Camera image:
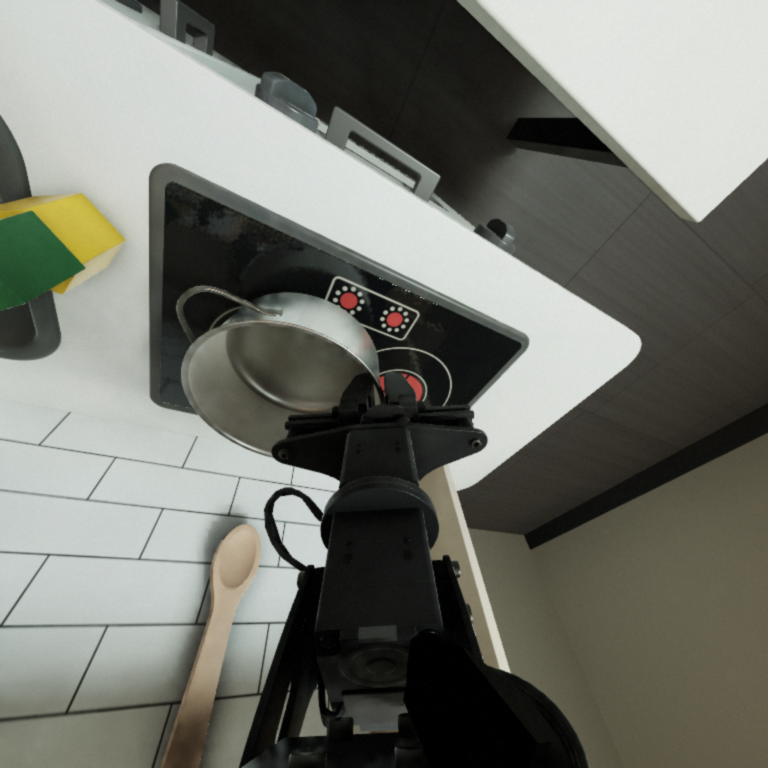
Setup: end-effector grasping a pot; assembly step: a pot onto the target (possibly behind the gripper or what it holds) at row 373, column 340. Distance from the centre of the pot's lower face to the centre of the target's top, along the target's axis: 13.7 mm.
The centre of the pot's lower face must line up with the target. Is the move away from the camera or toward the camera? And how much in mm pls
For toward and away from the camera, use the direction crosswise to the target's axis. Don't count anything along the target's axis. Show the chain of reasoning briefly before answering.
Leading end at (306, 357), target at (340, 373)
Gap along the axis ≈ 13.7 mm
Pushed straight on, it lands at (308, 346)
Its miss has a component of 23.6 px toward the camera
Scale that way ≈ 0.97 px/mm
Offset = 23.6 / 0.97 = 24.3 mm
=> 24.3 mm away
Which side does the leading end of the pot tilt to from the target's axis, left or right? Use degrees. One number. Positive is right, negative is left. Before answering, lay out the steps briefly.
Leading end at (306, 357)
50 mm back along its center line: (288, 406)
If it were straight, that would be at (298, 406)
The difference has a component of 10.4 px left
At about 1.69 px/mm, that's 10.4 / 1.69 = 6.2 mm
Its tail end leans asin(6.2 / 50) = 7° that way, so its leading end points right
=> 7
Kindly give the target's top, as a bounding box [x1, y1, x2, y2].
[158, 177, 524, 458]
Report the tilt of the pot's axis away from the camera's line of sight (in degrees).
40
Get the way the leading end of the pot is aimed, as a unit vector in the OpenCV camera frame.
[0.03, -0.67, 0.74]
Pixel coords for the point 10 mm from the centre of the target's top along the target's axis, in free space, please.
(340, 381)
